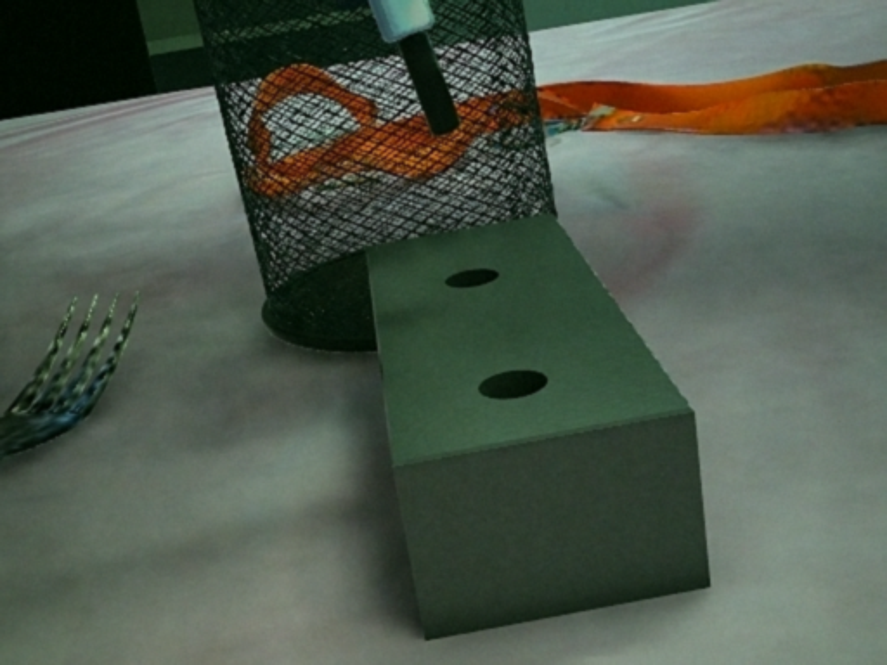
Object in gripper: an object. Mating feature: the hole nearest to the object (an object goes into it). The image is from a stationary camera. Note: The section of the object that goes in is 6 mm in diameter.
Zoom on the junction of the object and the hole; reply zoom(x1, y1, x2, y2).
zoom(290, 0, 780, 490)
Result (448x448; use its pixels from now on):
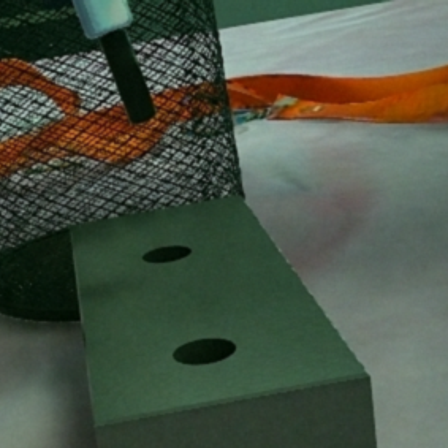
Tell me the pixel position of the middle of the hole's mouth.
[166, 254]
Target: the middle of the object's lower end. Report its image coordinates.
[145, 121]
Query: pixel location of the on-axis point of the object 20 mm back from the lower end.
[109, 27]
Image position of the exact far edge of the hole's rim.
[165, 246]
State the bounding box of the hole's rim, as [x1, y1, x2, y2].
[141, 245, 191, 263]
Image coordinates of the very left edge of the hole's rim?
[141, 258]
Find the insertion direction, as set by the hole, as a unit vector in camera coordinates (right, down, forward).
[0.15, 0.92, 0.35]
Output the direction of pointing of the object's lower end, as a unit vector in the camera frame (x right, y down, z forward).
[0.36, 0.91, 0.21]
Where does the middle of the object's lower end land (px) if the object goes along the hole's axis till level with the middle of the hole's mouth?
[166, 257]
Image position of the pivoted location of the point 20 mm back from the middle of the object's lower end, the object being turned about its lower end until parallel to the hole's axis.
[129, 22]
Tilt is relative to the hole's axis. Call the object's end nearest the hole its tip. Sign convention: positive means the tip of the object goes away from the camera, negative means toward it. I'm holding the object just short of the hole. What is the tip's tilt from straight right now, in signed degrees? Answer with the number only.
-7
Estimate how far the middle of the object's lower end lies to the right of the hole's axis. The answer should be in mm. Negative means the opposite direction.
0
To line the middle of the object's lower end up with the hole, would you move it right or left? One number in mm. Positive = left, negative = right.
0
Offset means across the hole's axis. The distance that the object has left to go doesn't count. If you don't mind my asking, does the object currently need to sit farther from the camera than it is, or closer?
farther
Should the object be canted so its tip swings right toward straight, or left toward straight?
Left
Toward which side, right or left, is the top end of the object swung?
left
